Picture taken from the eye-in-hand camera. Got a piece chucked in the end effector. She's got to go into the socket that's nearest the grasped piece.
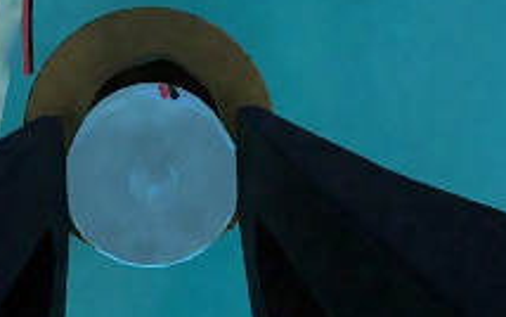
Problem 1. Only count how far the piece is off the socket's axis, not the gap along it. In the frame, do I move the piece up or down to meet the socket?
up

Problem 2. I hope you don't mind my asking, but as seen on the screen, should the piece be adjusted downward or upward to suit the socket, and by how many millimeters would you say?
Upward, 4.4 mm

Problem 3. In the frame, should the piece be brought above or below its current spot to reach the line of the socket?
Above

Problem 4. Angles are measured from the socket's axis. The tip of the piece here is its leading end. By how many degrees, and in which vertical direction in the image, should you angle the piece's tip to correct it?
10.3° down

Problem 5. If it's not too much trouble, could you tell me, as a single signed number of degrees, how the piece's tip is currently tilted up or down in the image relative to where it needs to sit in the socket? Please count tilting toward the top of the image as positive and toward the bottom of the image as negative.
+10.3°

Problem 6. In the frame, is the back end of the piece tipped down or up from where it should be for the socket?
down

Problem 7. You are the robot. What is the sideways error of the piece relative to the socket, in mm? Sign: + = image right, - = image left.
+0.7 mm

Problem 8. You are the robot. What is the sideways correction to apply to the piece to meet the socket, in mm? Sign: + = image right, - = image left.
-0.7 mm

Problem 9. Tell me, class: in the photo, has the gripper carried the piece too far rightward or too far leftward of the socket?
It has carried it too far rightward.

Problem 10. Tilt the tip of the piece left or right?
Right
